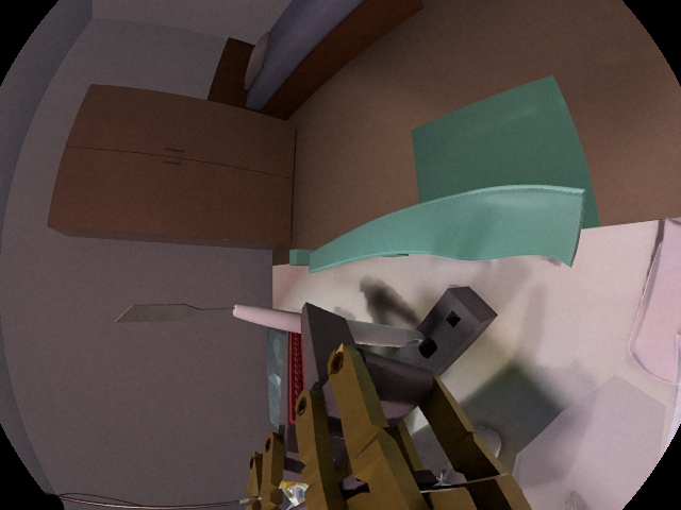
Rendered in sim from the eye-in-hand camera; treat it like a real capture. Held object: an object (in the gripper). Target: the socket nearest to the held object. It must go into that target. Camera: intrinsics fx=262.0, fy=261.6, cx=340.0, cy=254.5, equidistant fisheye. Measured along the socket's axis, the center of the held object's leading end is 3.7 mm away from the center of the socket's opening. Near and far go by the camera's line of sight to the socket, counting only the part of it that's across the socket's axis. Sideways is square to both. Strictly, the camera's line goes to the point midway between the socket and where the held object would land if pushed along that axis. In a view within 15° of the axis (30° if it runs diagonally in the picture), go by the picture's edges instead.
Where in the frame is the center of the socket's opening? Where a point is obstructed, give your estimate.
[427, 348]
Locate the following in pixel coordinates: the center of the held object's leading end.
[420, 339]
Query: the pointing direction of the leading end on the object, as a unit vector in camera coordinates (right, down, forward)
[0.79, 0.28, 0.55]
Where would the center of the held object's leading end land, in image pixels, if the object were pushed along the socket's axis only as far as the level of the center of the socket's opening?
[423, 338]
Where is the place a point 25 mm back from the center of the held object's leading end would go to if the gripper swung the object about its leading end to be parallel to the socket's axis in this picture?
[399, 345]
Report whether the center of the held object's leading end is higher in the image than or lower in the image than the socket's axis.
Higher
